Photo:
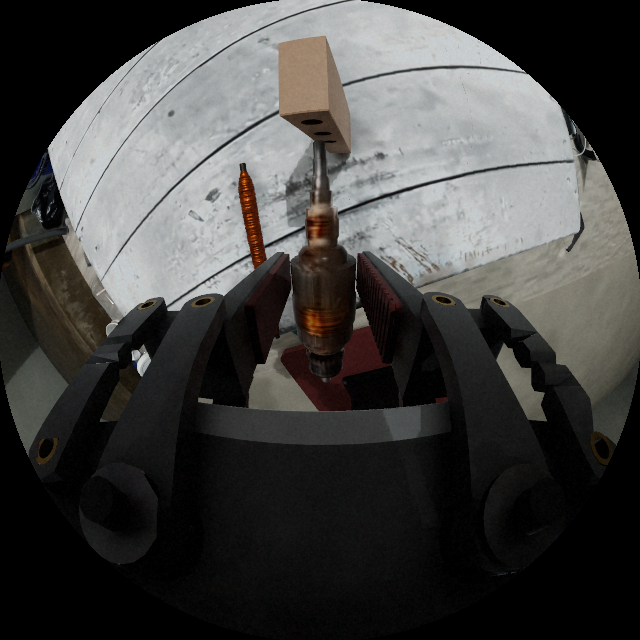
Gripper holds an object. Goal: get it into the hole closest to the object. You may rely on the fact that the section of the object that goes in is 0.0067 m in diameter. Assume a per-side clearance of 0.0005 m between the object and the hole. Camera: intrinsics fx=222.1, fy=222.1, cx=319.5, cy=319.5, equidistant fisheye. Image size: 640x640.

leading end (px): (319, 141)
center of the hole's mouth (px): (322, 133)
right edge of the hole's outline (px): (331, 133)
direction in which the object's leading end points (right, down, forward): [-0.03, -0.83, -0.56]
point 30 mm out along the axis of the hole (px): (324, 196)
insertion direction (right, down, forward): [-0.03, -0.82, -0.57]

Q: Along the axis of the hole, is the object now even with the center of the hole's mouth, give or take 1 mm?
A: no
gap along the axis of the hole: 2.9 mm
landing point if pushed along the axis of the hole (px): (319, 135)
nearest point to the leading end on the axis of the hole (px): (322, 139)
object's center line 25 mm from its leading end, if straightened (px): (320, 191)

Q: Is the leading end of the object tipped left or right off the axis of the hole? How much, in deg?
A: 0°

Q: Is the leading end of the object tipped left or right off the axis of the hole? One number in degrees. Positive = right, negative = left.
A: 0

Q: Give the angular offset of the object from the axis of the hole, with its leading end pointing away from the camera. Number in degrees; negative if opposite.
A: +1

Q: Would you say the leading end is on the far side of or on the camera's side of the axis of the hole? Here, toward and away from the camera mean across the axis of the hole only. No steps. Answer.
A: far side
